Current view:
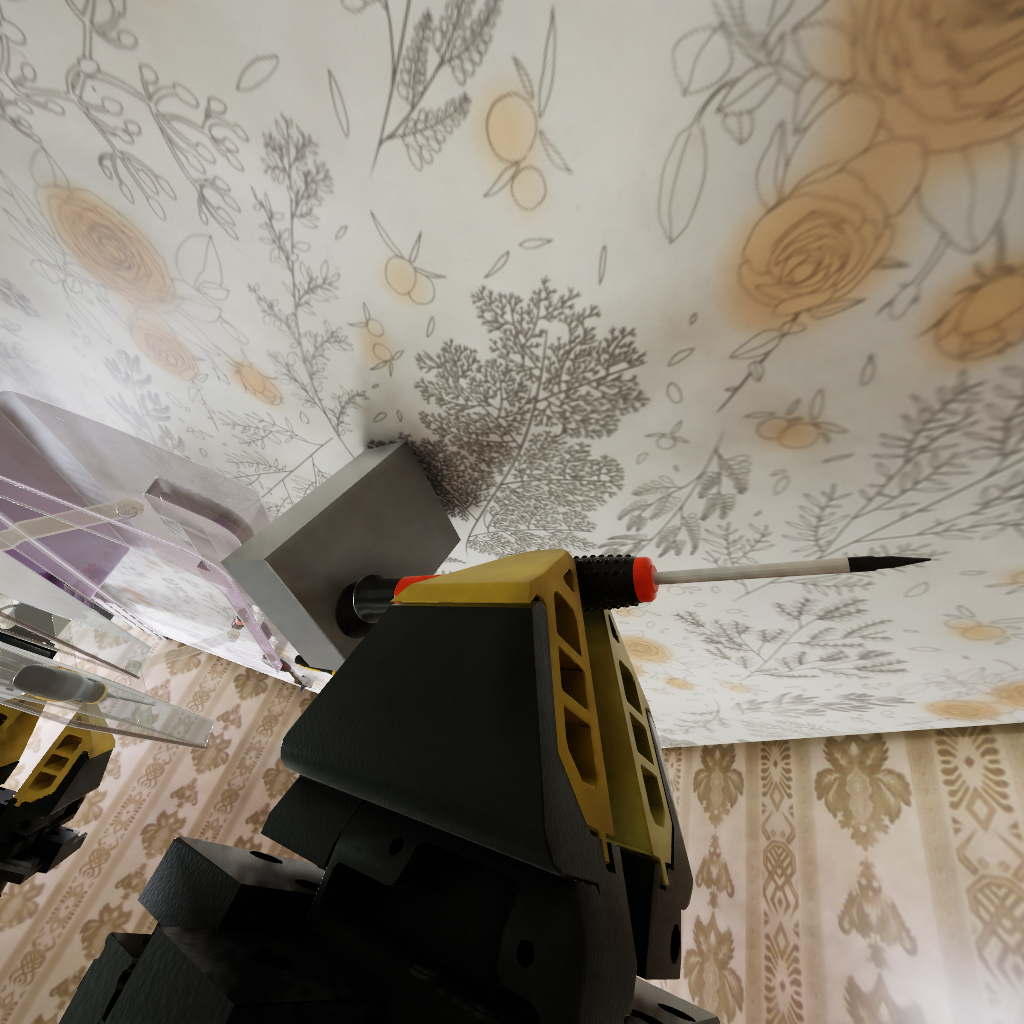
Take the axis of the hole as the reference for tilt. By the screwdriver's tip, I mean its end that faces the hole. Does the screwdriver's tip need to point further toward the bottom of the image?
No

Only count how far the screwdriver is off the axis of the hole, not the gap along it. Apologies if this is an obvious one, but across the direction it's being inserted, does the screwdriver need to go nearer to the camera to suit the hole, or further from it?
further

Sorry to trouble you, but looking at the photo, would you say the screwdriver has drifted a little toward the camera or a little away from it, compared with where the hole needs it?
toward

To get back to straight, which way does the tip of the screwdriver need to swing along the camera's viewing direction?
Away from the camera

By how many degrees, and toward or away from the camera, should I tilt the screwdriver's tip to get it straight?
3 degrees, away from the camera.

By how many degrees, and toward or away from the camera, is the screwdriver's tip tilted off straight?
3 degrees, toward the camera.

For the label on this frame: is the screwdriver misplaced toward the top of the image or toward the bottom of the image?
Top

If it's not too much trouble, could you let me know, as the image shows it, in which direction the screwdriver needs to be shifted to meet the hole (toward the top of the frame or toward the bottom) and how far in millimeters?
Toward the bottom of the frame, 3.8 mm
